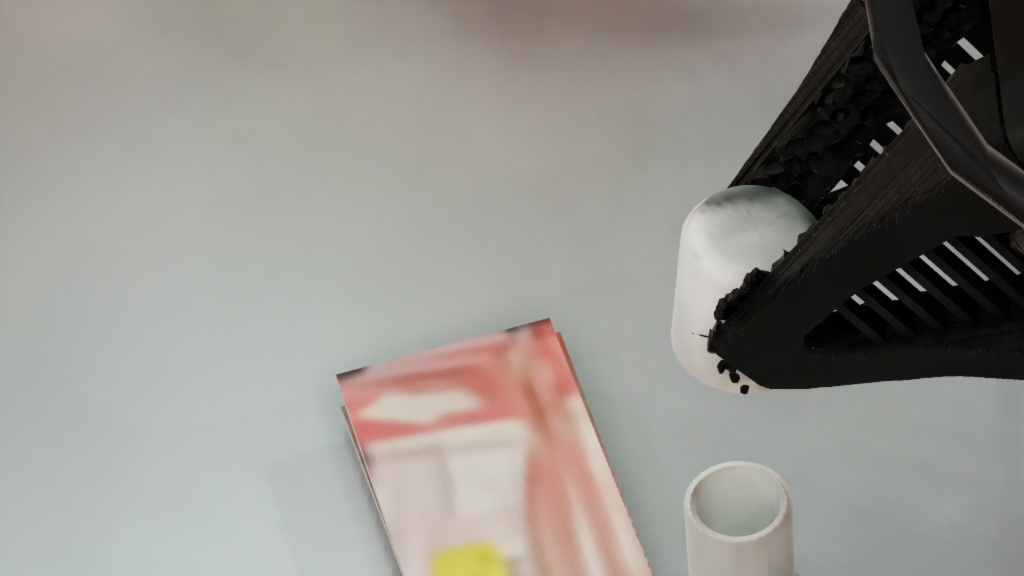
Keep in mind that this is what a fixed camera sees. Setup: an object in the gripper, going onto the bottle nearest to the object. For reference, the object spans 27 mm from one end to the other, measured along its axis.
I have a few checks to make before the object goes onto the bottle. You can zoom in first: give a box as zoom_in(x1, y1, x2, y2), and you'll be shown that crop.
zoom_in(430, 36, 970, 576)
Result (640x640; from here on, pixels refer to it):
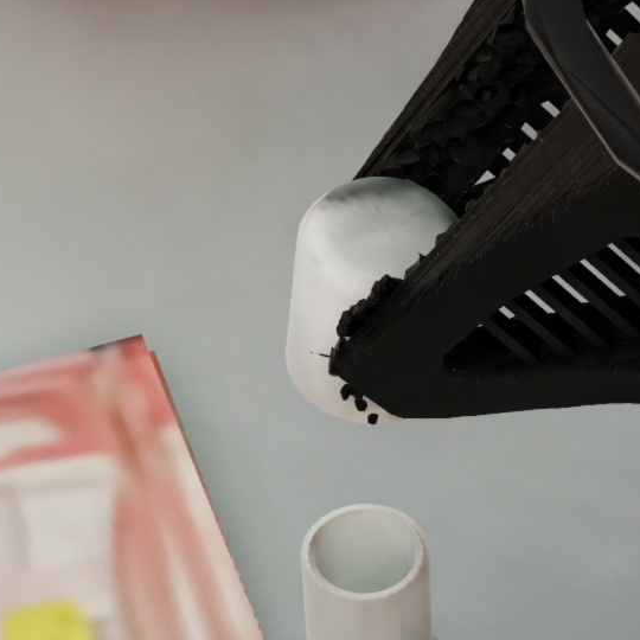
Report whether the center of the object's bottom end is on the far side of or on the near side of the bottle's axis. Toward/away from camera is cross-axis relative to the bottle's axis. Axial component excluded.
far side
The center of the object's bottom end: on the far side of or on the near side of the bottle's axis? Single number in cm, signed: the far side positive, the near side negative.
+0.3
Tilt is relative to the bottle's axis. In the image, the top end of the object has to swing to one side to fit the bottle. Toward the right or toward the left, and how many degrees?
Toward the left, 6.3°
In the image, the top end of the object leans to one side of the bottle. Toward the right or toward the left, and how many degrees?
Toward the right, 6.3°
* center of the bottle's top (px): (365, 553)
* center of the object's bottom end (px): (369, 359)
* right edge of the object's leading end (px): (452, 361)
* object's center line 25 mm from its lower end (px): (383, 240)
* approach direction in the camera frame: [0.08, 0.67, 0.74]
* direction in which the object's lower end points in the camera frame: [-0.03, 0.66, 0.75]
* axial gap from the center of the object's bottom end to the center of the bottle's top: 3.9 cm
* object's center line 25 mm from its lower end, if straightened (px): (363, 239)
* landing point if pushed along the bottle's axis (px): (378, 535)
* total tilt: 6.4°
